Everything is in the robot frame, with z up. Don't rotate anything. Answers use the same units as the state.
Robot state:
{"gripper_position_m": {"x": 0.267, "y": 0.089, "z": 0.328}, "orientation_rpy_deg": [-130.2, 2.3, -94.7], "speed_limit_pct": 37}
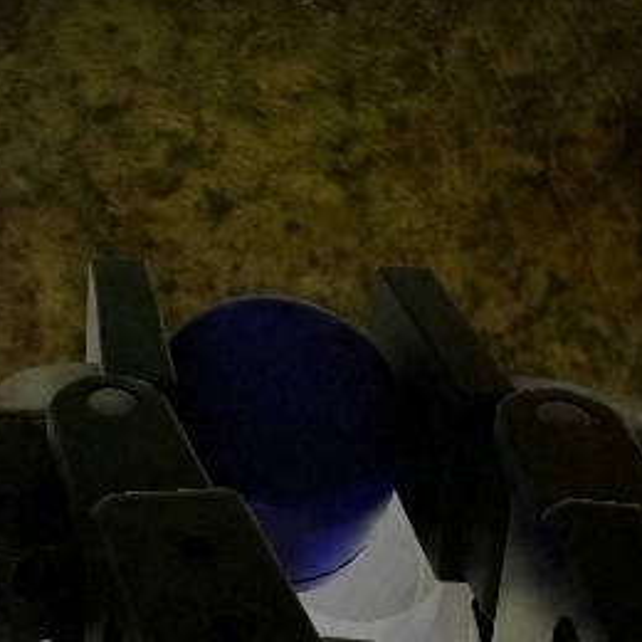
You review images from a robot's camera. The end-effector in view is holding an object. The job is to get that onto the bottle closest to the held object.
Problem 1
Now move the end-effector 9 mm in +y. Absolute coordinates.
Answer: {"x": 0.267, "y": 0.098, "z": 0.328}

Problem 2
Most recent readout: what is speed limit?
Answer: 37%
